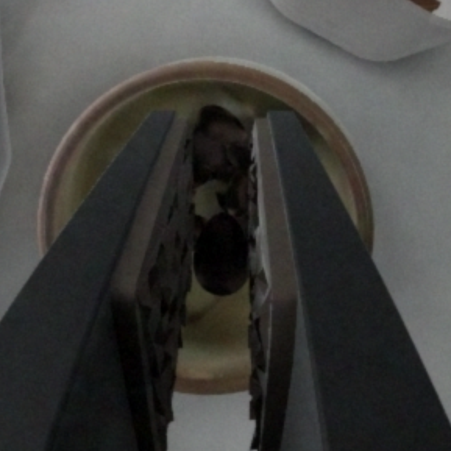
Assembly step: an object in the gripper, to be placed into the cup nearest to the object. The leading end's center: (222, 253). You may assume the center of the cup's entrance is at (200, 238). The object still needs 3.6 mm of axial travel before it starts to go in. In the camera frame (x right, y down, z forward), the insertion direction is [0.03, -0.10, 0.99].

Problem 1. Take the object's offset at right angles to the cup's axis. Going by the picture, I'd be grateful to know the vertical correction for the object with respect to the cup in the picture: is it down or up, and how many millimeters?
Up, 2.2 mm
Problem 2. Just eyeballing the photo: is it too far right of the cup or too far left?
It's too far right.
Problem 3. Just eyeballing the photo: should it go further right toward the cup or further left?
It should go further left.
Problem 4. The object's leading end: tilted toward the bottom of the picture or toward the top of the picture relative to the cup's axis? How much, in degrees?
10° down
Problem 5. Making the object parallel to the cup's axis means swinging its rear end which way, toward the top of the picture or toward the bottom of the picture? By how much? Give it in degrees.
10° down
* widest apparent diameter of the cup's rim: 316 px
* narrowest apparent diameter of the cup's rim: 309 px
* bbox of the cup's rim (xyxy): [47, 73, 362, 386]
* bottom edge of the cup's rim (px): (202, 386)
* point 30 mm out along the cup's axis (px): (179, 277)
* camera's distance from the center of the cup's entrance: 9.1 cm
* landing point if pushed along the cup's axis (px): (223, 250)
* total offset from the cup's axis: 4.8 mm
